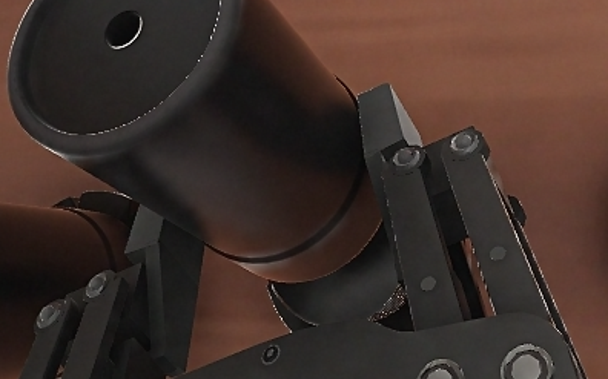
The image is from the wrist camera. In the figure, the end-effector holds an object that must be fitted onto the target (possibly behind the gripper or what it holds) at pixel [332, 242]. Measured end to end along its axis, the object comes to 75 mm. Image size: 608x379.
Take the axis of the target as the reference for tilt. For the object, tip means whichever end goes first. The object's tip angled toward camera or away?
toward
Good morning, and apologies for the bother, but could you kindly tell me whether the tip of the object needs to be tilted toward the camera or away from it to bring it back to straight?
Away
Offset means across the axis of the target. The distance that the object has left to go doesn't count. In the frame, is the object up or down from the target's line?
It's up from the line in the frame.
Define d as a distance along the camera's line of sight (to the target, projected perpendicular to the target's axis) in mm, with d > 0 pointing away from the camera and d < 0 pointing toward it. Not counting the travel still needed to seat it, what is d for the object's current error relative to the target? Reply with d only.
7.9
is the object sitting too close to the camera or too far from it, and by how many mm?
too far from the camera, 7.9 mm
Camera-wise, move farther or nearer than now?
Nearer
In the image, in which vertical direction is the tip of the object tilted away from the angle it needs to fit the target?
Down
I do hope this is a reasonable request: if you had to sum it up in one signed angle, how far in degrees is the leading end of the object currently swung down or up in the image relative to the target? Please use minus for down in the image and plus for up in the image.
-9°
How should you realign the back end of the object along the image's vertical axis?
Tilt it down
